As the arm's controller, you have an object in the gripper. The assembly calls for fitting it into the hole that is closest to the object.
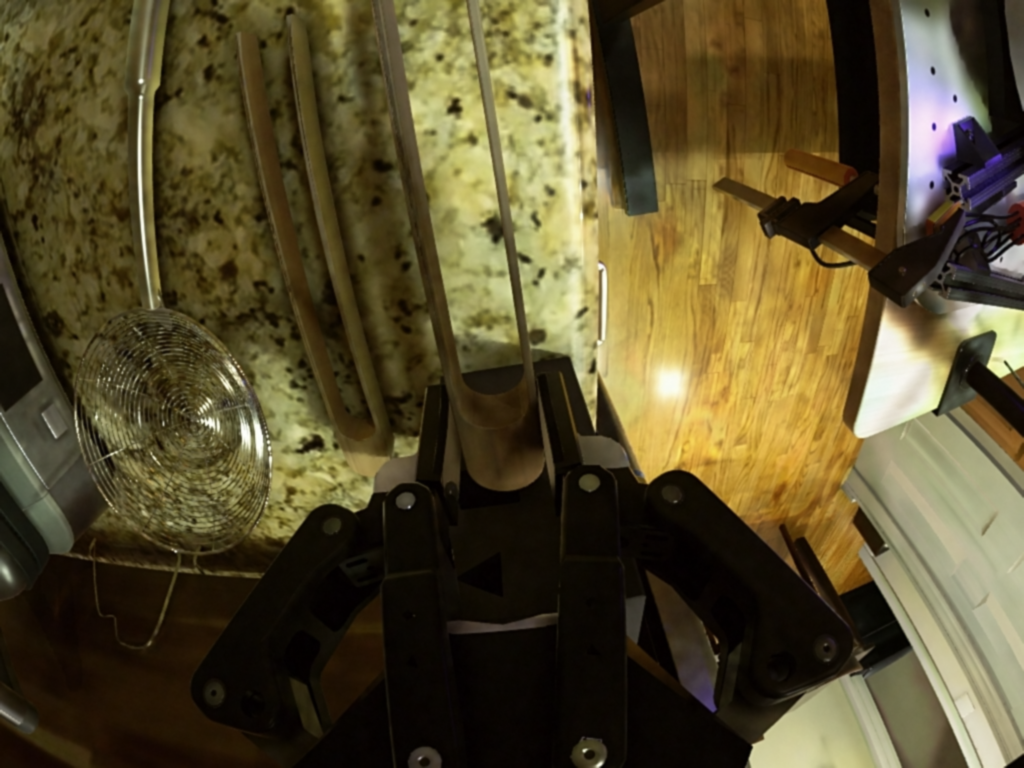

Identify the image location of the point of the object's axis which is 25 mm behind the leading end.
(498, 414)
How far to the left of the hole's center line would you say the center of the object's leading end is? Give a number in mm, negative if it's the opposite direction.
-10.2
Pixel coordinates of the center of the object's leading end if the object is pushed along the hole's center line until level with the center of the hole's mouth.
(512, 487)
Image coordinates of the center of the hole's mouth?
(482, 486)
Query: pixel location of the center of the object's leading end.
(509, 472)
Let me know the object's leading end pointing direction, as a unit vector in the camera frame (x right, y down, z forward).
[0.13, 0.84, 0.53]
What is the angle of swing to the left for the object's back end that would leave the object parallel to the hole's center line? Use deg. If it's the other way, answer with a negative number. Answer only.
1
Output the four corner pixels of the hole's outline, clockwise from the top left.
(449, 472), (516, 462), (520, 502), (447, 511)
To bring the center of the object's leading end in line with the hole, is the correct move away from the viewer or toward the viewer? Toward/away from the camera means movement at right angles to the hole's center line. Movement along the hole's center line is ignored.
away
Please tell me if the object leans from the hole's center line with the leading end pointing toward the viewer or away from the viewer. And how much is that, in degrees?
toward, 1°
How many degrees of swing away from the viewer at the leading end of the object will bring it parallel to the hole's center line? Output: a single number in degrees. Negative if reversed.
1
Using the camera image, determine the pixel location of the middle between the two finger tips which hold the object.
(496, 400)
